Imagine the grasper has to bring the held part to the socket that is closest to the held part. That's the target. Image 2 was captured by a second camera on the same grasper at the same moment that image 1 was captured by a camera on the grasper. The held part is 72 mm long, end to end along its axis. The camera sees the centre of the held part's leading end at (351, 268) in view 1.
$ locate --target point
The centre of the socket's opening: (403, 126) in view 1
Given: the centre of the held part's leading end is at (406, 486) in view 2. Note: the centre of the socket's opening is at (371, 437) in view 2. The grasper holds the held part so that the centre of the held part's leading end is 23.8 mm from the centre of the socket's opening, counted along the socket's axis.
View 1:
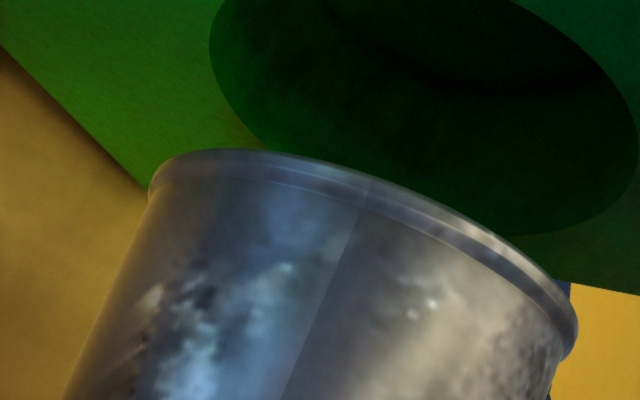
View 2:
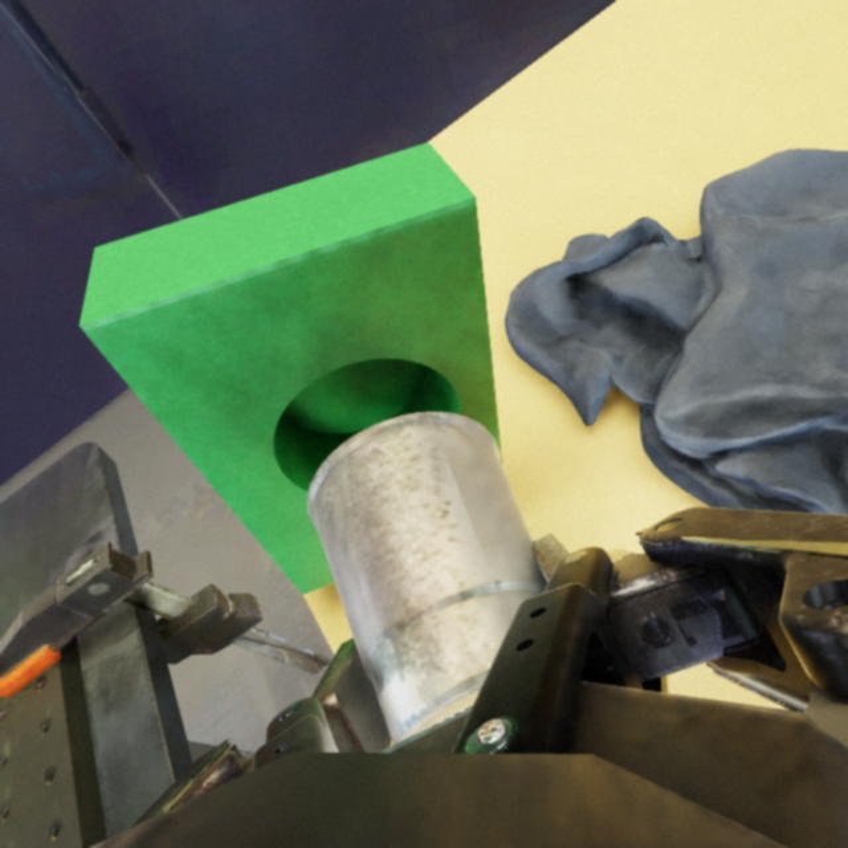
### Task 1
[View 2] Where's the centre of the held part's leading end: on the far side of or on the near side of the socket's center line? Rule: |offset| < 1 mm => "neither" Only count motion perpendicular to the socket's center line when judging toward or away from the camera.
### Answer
Far side
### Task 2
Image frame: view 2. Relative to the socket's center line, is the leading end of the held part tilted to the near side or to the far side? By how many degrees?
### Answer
1° to the far side
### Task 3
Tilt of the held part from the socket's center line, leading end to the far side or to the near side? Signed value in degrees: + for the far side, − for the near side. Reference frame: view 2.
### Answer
1
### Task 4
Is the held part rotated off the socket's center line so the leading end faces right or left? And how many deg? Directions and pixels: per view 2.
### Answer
1° left
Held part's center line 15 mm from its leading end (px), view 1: (316, 359)
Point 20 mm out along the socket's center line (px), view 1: (359, 231)
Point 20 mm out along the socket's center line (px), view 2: (386, 480)
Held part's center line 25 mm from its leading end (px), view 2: (431, 550)
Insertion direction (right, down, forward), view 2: [-0.30, -0.69, 0.66]
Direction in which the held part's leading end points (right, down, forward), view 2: [-0.31, -0.68, 0.66]
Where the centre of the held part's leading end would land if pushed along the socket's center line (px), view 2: (388, 434)
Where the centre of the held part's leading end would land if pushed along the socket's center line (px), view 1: (402, 145)
